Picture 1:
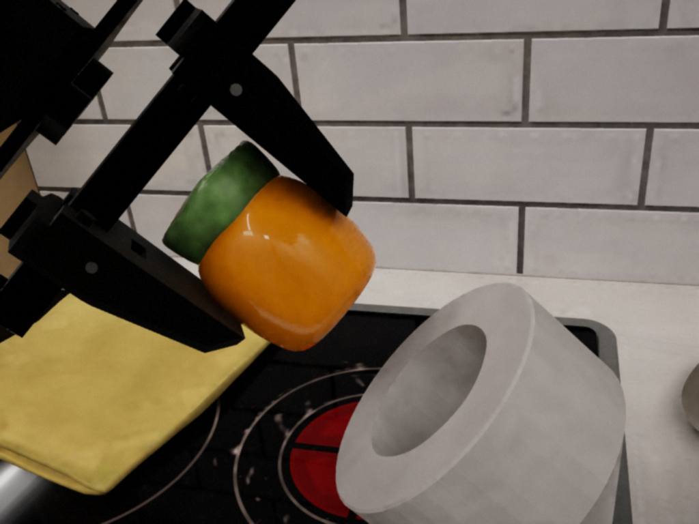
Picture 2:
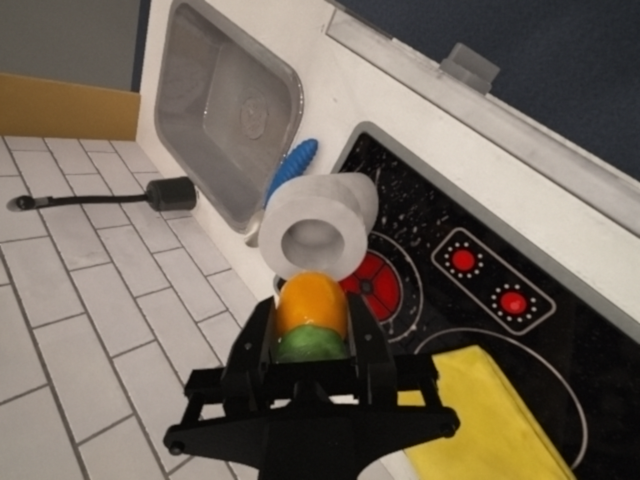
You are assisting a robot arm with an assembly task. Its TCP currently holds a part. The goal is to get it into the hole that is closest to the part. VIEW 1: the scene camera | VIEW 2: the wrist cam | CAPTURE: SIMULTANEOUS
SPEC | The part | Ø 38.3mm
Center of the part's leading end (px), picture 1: [341, 309]
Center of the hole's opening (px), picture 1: [426, 388]
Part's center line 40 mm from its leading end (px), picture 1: [221, 206]
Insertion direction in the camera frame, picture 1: [0.74, 0.63, 0.24]
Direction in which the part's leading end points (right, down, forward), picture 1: [0.75, 0.65, 0.10]
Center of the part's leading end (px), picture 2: [312, 287]
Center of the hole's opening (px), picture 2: [312, 245]
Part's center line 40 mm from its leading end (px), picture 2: [312, 350]
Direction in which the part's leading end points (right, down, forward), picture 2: [-0.01, -0.67, 0.74]
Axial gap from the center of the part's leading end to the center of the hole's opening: 27.5 mm
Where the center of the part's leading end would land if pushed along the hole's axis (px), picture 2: [313, 258]
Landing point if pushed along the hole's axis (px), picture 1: [418, 373]
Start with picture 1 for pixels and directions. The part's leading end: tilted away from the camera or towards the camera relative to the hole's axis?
Towards
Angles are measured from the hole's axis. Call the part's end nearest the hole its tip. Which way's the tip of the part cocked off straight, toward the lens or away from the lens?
Toward
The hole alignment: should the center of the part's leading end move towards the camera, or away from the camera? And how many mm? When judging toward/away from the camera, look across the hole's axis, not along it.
Towards, 10.0 mm
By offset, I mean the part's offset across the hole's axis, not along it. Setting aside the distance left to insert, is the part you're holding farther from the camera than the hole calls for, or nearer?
Farther
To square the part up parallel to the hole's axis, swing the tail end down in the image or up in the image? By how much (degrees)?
Down, 0.8°
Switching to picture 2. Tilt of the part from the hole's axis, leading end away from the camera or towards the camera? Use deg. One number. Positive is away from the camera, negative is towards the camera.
-8.0
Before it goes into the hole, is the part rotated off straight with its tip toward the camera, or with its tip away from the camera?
It's rotated with its tip toward the camera.
